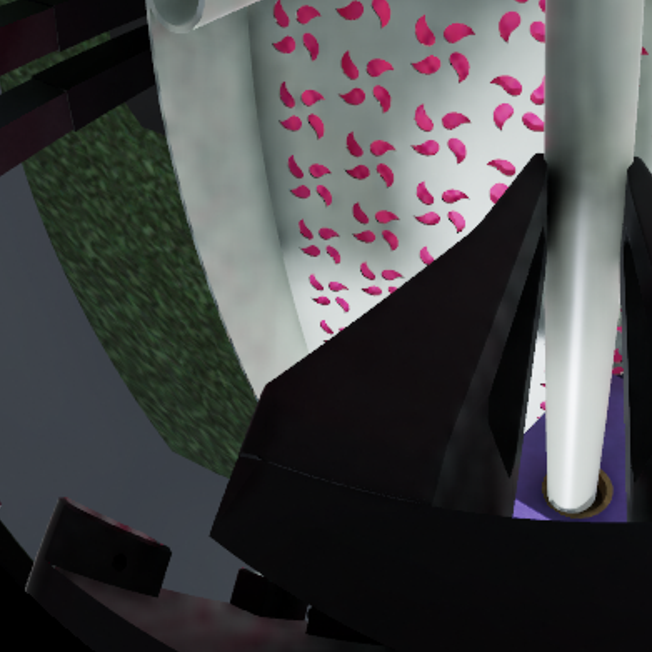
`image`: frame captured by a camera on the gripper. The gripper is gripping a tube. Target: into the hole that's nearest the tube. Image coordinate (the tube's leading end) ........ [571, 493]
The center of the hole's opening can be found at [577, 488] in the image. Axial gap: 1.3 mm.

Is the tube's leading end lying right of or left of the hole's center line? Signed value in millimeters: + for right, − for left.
-1.6
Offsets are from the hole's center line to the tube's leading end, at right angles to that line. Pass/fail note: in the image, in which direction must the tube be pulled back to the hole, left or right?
Right
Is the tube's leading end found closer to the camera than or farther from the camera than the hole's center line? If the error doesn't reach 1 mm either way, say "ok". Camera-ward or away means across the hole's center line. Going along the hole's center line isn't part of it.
Closer
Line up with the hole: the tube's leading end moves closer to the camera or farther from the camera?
Farther
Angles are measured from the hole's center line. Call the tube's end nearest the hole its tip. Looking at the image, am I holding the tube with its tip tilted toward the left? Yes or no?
No
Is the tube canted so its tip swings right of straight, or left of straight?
Right
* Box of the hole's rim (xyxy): [548, 465, 606, 513]
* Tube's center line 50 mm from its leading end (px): [575, 430]
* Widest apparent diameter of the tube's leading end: 48 px
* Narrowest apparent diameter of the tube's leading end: 38 px
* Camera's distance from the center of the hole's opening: 22.5 cm
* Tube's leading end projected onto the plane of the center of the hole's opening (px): [571, 494]
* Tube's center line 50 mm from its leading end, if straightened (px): [588, 431]
